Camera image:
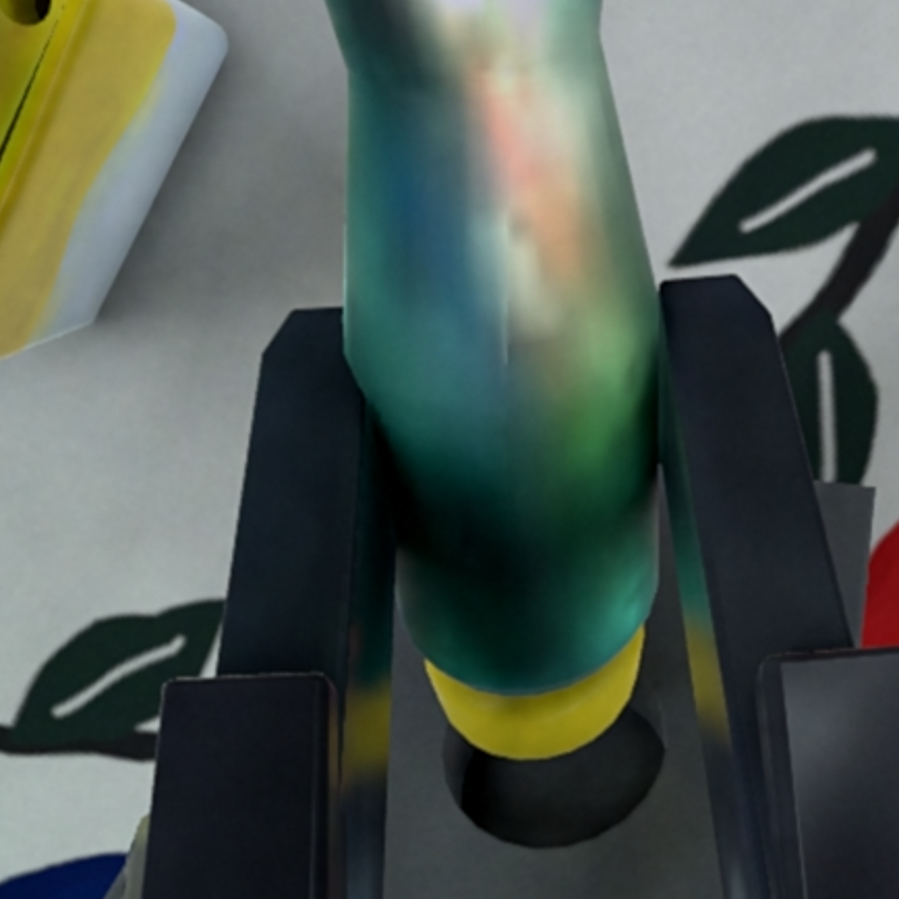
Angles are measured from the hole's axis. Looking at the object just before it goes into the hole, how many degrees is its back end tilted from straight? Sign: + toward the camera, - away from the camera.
-4°
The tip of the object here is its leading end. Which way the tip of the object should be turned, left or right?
It should be turned to the right.
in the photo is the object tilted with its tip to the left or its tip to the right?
left
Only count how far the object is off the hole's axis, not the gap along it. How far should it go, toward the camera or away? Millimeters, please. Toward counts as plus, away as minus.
+2.1 mm
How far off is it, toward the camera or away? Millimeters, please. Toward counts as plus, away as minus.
-2.1 mm
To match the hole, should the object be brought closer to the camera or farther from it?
Closer
